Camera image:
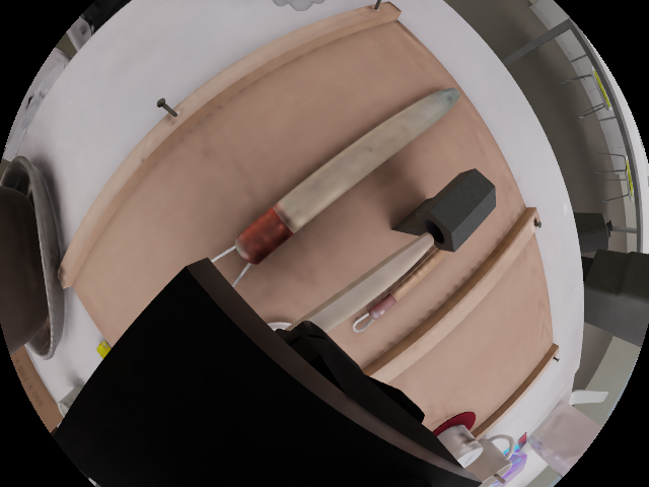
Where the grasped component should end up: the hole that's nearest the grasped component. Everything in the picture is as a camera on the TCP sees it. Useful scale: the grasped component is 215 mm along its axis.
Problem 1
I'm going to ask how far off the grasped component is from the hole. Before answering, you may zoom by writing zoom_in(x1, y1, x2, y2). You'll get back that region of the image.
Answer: zoom_in(360, 210, 470, 320)
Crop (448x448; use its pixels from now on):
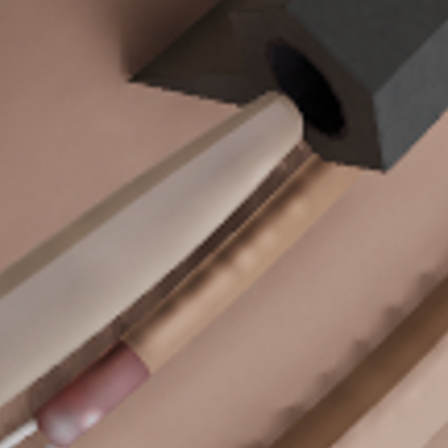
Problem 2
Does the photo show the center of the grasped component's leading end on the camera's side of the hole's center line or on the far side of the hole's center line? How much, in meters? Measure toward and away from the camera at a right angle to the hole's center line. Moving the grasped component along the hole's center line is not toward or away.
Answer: Far side, 0.0005 m
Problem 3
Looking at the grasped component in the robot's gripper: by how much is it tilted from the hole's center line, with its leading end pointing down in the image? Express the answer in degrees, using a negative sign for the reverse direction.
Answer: +3
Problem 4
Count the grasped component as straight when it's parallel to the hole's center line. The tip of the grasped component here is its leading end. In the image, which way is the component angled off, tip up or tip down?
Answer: Tip down
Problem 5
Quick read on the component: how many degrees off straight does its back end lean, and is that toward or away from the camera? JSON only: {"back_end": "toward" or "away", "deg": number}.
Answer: {"back_end": "away", "deg": 6}
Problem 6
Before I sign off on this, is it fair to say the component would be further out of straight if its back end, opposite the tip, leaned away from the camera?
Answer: Yes
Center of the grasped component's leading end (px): (291,109)
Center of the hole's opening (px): (307,91)
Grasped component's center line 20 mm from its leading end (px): (172,208)
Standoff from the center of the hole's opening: 0.0030 m
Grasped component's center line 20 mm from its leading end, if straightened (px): (179,212)
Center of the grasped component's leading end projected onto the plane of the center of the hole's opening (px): (307,94)
